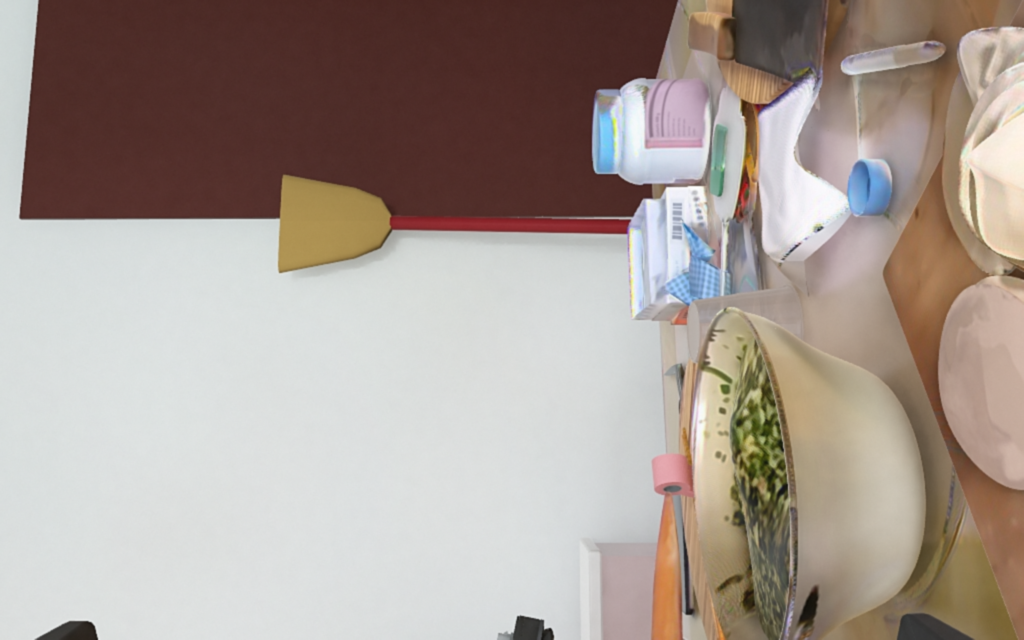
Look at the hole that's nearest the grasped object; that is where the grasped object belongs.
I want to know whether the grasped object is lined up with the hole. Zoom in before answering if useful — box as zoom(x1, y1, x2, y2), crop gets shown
zoom(600, 450, 700, 550)
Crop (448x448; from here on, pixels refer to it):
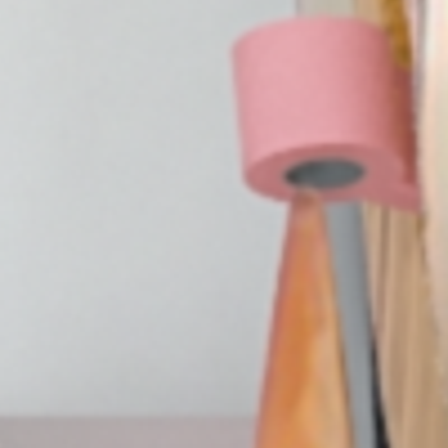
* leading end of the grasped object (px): x=306, y=189
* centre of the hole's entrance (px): x=324, y=174
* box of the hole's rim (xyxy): [287, 159, 361, 188]
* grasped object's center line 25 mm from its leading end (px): x=305, y=305
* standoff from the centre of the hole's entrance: 3.1 mm
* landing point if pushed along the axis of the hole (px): x=305, y=175
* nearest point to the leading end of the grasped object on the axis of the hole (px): x=325, y=188
